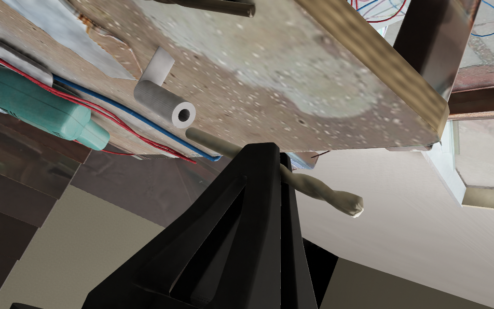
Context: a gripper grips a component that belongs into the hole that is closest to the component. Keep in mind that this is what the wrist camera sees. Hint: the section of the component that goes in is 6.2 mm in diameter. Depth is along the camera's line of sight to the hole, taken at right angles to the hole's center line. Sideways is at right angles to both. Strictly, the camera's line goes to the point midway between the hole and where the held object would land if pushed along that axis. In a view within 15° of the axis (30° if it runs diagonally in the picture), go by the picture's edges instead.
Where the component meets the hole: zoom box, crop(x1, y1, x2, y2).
crop(130, 70, 250, 190)
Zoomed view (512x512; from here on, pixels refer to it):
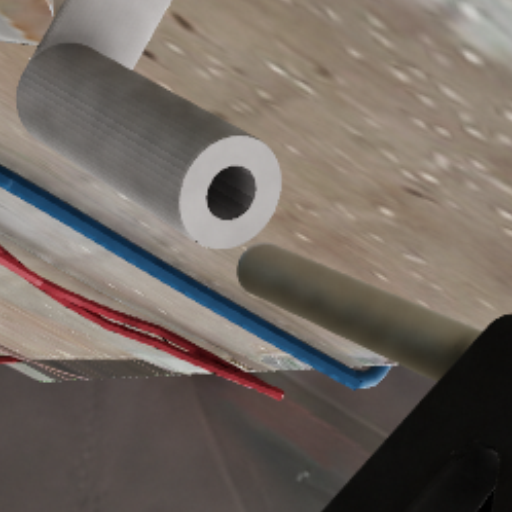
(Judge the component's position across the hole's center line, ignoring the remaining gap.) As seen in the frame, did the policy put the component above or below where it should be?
Below
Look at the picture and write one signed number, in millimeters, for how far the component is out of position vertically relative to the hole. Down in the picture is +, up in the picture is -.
+5.8 mm
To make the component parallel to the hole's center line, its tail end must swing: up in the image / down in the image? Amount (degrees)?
5 deg down
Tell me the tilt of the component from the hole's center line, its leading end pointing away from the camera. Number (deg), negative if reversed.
10
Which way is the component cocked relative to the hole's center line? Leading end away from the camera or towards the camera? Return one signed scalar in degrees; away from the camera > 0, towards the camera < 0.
10
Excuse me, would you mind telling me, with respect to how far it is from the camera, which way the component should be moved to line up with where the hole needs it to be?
Farther from the camera
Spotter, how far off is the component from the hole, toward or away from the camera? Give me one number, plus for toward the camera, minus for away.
+8.2 mm
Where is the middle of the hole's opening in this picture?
[231, 193]
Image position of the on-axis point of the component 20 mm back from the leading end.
[353, 309]
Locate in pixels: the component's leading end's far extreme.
[282, 280]
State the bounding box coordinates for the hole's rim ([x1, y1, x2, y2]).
[206, 165, 256, 220]
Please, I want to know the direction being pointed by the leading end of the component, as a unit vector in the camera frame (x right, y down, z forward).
[-0.59, -0.26, 0.77]
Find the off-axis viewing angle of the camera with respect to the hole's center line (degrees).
38
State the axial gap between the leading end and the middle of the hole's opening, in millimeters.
22.0
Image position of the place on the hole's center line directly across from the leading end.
[334, 253]
